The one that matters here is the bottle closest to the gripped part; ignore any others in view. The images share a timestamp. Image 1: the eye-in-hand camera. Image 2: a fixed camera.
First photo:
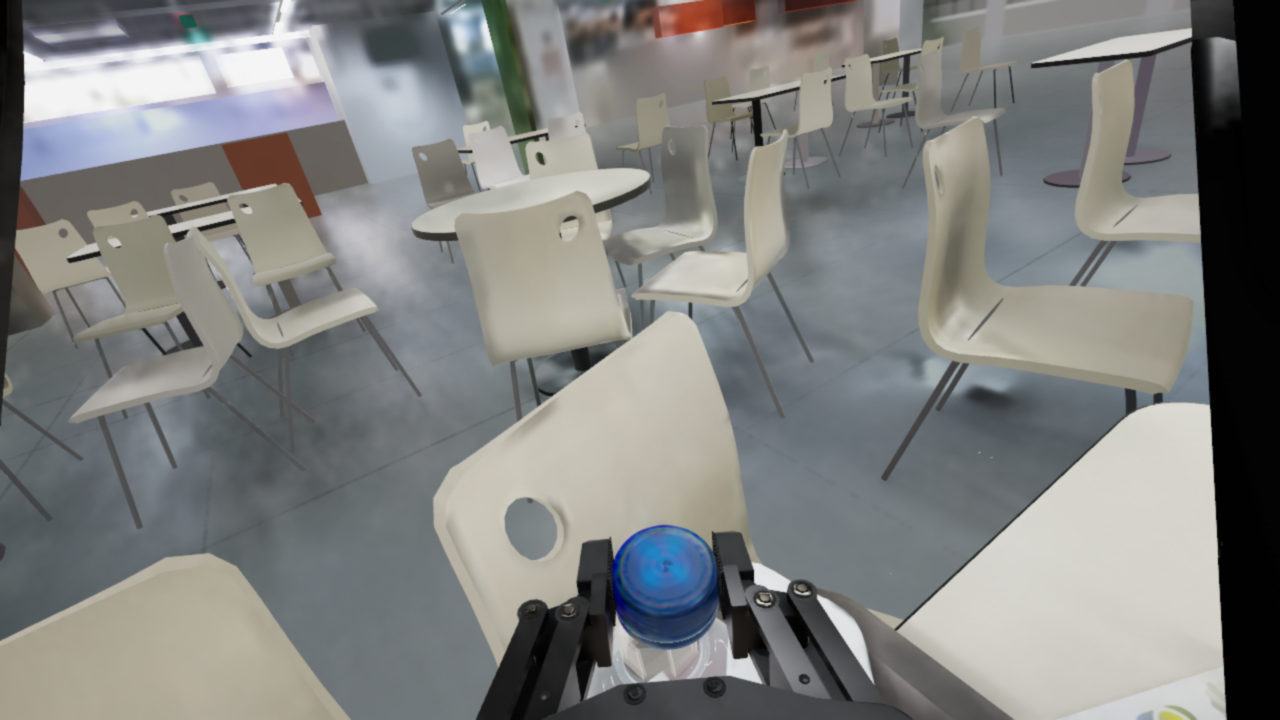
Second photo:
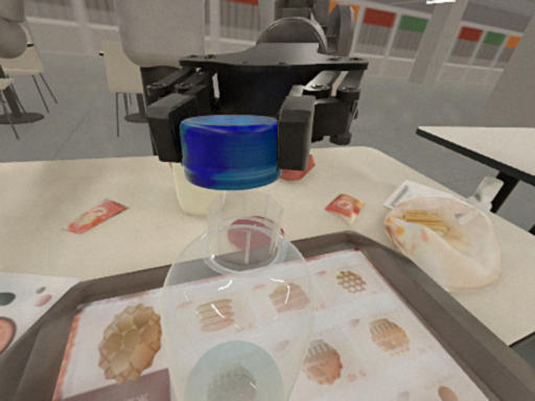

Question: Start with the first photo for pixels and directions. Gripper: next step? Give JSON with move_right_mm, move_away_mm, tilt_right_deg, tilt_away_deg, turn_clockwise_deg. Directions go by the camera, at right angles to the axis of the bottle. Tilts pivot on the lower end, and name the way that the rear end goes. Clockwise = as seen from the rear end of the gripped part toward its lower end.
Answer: {"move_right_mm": -5.1, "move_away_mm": 4.1, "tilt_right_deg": -5, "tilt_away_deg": 7, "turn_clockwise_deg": 0}
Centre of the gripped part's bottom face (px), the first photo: (666, 600)
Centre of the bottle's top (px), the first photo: (653, 616)
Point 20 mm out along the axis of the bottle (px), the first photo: (642, 572)
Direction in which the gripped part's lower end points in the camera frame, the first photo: [0.06, 0.83, 0.56]
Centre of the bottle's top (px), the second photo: (246, 208)
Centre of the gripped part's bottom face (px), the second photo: (234, 173)
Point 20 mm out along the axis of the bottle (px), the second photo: (249, 152)
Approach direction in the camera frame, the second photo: [-0.10, 0.84, 0.53]
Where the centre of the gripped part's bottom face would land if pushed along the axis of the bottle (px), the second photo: (233, 200)
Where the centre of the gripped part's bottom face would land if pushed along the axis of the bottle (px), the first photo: (671, 623)
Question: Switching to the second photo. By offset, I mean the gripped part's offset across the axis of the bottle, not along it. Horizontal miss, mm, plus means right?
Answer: -5 mm
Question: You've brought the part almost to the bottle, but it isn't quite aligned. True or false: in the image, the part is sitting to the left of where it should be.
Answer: True
